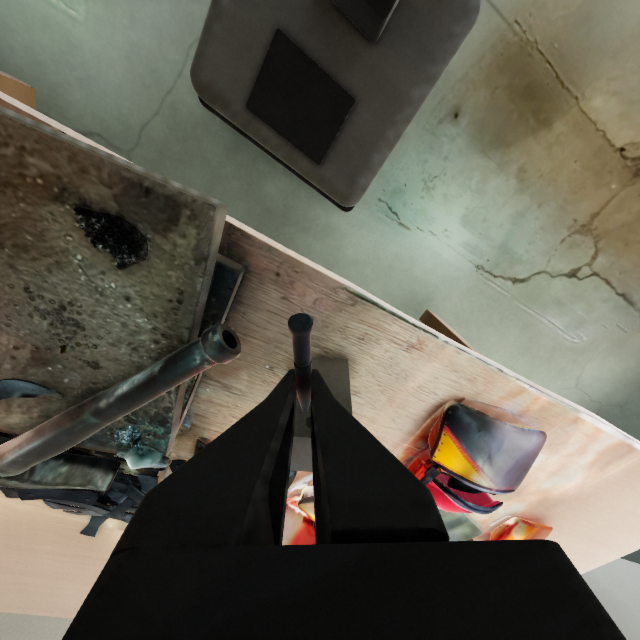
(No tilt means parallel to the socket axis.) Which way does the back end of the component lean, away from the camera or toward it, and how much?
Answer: Toward the camera, 20 degrees.

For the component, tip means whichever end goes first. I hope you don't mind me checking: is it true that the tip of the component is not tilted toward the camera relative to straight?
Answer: Yes

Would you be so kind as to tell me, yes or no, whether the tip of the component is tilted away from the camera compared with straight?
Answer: Yes

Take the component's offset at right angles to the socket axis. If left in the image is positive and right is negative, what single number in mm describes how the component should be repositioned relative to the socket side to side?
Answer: -4.3 mm

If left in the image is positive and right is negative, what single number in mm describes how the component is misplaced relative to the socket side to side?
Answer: +4.3 mm

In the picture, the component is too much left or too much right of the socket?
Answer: Too much left
